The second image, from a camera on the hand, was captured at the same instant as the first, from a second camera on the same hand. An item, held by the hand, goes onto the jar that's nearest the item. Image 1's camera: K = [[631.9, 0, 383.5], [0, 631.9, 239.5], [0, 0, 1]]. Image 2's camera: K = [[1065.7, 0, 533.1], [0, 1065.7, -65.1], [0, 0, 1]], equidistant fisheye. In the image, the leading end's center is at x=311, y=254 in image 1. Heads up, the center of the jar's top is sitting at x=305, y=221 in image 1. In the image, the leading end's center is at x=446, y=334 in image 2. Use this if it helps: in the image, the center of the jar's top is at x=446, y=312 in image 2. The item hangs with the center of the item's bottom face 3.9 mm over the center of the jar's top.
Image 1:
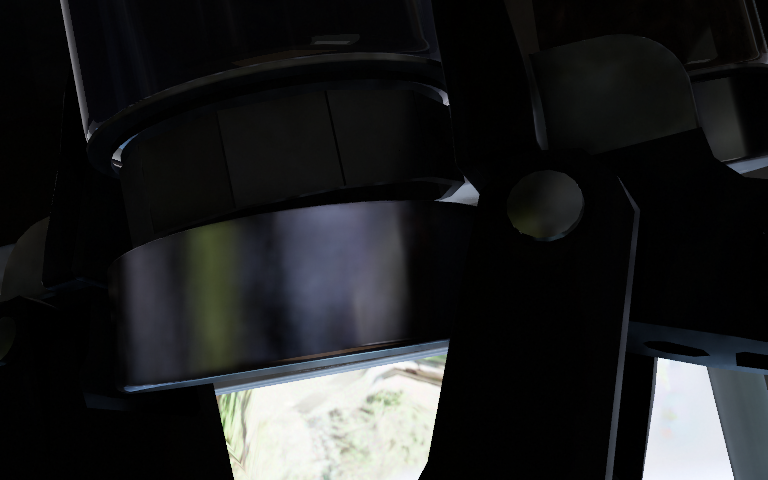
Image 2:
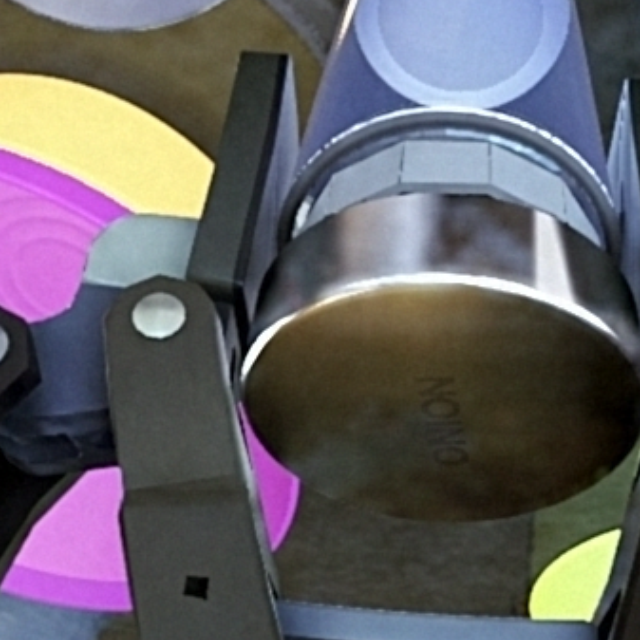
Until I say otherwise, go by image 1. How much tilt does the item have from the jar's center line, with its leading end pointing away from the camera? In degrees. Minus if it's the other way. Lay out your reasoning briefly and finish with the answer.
If it were straight, the item would be seen about 86° from end-on
It's seen about 79° from end-on
Its tail end leans 86 - 79 = 7° nearer to the camera, so its leading end points further from the camera
Final answer: 7
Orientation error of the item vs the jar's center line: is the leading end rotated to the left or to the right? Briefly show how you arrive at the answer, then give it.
Leading end at x=311, y=254
10 mm back along its center line: x=322, y=341
If it were straight, that would be at x=328, y=339
The difference has a component of 6.0 px to the left
At about 8.88 px/mm, that's 6.0 / 8.88 = 0.7 mm
Its tail end leans asin(0.7 / 10) = 4° that way, so its leading end points to the right
Final answer: Right
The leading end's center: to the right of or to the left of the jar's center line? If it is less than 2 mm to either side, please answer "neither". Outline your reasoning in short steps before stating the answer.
Leading end at x=311, y=254, jar at x=305, y=221
Gap along the axis ≈ 3.9 mm
Pushed straight on, it lands at x=304, y=221
Its miss has a component of 1.0 px to the left
Scale that way ≈ 8.67 px/mm
Offset = 1.0 / 8.67 = 0.1 mm
Final answer: neither
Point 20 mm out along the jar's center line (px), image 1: x=340, y=392
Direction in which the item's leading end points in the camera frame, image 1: [-0.15, -0.97, 0.19]
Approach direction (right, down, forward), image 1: [-0.21, -0.97, 0.08]
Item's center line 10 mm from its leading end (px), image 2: x=444, y=402
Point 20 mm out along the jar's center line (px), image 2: x=441, y=435
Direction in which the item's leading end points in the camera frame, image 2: [-0.03, -0.45, 0.89]
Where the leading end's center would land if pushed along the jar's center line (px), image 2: x=447, y=312
